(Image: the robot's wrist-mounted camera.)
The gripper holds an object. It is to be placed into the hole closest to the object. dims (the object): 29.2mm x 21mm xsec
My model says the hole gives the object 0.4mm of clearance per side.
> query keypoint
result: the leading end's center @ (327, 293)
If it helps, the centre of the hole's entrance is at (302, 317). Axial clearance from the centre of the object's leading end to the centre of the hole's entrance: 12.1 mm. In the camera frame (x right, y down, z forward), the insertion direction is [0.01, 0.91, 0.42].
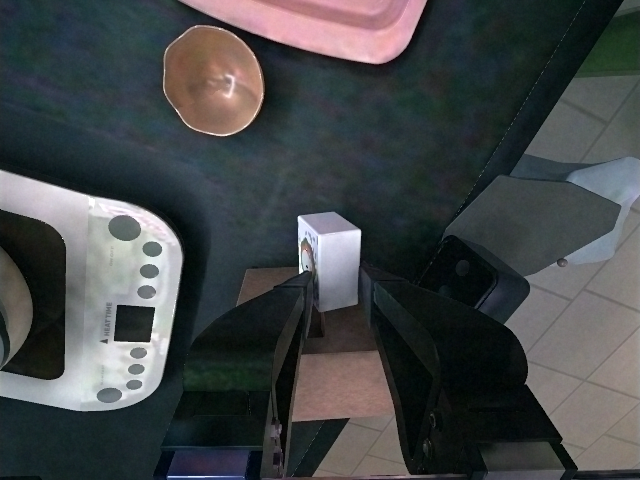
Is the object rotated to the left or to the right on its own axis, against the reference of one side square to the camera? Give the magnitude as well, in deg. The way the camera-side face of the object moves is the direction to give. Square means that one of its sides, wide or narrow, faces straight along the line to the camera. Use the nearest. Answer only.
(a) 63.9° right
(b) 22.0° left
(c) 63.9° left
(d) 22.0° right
d
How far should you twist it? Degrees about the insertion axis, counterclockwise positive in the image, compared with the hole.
-17.0
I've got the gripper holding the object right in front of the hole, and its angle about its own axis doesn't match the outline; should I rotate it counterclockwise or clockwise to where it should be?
Rotate it 17.0° clockwise.
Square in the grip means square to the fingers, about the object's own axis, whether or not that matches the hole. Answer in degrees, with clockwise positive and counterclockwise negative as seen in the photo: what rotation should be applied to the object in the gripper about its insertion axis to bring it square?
+20.0°
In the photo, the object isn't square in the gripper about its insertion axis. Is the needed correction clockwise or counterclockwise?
Clockwise
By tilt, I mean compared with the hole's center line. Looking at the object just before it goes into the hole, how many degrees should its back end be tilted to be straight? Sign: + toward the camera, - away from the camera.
+3.0°
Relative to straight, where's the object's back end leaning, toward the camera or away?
It's leaning away from the camera.
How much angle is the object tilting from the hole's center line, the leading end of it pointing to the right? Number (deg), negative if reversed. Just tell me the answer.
-0.7
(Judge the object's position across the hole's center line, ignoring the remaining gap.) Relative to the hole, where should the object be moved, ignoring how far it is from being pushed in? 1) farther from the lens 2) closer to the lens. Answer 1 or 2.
2
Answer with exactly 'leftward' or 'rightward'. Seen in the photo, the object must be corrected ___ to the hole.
leftward
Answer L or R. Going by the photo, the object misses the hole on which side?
R
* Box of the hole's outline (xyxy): [278, 298, 326, 339]
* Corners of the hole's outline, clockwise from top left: (281, 300), (322, 298), (326, 337), (278, 339)
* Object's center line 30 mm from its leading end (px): (327, 235)
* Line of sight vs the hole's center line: 52.2°
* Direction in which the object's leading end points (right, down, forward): [0.00, 0.93, 0.37]
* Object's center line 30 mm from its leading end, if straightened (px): (326, 237)
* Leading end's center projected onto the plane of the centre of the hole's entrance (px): (327, 313)
